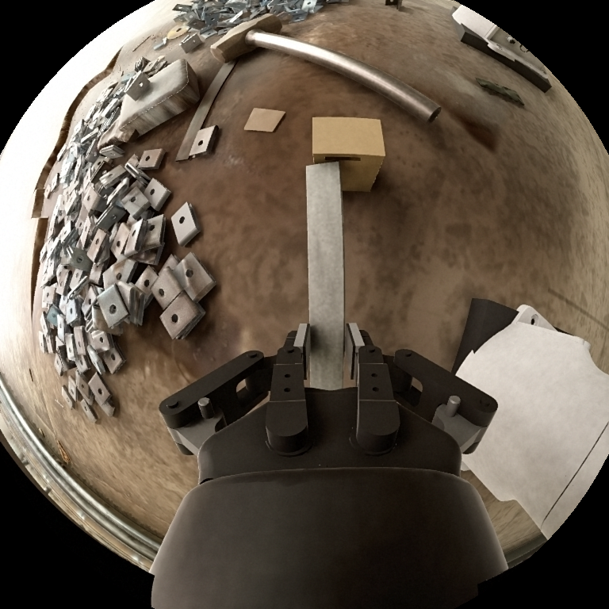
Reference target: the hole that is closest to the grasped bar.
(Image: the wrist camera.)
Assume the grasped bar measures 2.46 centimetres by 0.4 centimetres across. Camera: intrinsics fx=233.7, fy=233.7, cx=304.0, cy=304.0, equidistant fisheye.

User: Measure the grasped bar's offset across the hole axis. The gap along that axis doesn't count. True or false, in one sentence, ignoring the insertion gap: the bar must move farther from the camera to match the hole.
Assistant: False, it must not move farther from the camera.
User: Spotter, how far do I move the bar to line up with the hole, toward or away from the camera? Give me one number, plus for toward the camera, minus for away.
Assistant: +5 mm
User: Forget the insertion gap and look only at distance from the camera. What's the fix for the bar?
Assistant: Move it toward the camera.
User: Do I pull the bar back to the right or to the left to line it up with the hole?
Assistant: right
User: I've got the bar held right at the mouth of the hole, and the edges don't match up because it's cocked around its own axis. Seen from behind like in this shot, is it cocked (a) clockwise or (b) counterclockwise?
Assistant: b
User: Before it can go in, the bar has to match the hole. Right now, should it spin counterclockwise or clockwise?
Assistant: clockwise
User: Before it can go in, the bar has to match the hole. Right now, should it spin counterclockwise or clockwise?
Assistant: clockwise
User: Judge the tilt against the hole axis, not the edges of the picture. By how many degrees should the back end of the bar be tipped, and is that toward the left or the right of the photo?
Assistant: 2°, toward the left.
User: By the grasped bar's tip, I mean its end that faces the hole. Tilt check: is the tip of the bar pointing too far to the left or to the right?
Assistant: left
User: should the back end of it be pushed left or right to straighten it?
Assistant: left
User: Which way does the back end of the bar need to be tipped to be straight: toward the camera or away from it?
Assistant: The back end needs to be tipped toward the camera.
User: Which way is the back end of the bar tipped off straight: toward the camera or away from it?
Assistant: The back end is tipped away from the camera.
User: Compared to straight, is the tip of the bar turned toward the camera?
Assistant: Yes
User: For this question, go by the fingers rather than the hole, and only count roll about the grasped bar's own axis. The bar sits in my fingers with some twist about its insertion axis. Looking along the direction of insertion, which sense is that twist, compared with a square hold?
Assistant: Counterclockwise
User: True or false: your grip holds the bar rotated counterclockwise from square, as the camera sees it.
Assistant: True
